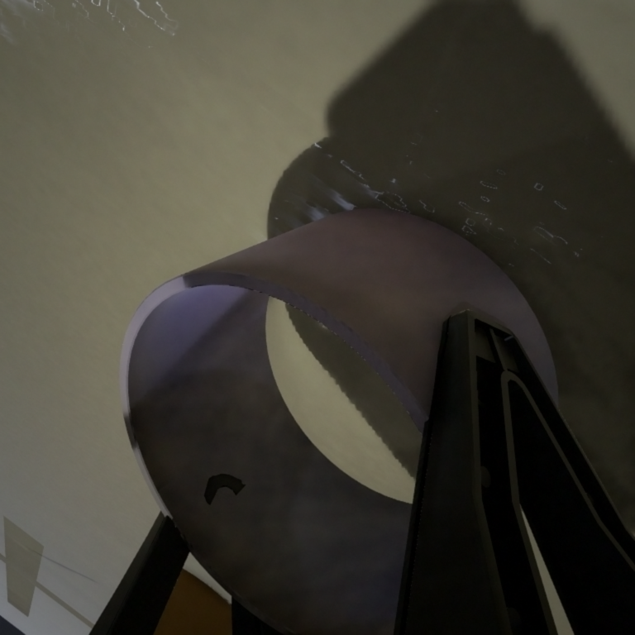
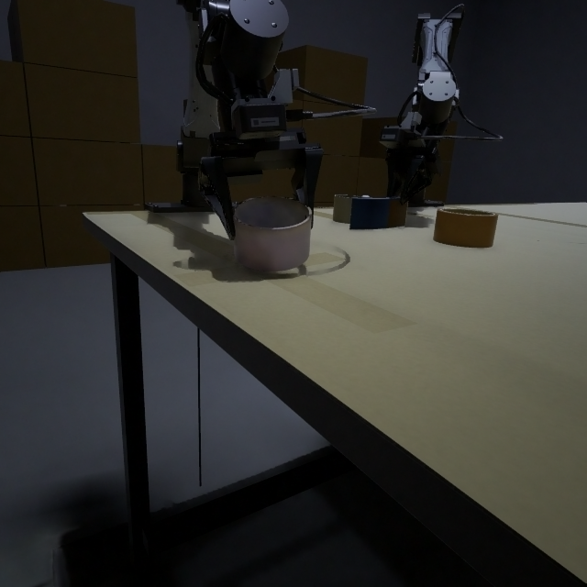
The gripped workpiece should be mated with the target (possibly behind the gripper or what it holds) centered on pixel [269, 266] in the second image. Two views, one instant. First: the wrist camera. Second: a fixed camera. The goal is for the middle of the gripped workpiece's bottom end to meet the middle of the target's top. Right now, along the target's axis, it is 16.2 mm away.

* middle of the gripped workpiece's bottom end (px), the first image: [386, 372]
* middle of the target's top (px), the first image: [414, 327]
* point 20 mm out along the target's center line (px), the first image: [383, 379]
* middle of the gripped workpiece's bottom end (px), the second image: [272, 251]
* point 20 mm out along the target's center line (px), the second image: [270, 248]
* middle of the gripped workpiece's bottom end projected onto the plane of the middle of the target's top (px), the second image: [271, 266]
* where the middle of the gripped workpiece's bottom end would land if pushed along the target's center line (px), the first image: [410, 330]
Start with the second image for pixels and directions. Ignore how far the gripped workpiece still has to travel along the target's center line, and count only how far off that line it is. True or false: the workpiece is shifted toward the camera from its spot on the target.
False
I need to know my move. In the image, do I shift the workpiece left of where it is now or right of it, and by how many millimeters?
Left of it, 2 mm
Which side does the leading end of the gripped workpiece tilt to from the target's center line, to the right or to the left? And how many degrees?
2 deg right
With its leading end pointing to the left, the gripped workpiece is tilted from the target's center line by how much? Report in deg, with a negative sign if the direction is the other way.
-2
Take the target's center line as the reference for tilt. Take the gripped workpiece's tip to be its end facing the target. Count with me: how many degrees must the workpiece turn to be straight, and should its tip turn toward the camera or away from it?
18 degrees, toward the camera.
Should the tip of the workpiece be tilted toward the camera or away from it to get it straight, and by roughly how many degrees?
Toward the camera, 18°
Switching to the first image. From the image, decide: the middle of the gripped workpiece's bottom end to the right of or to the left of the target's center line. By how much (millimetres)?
0 mm
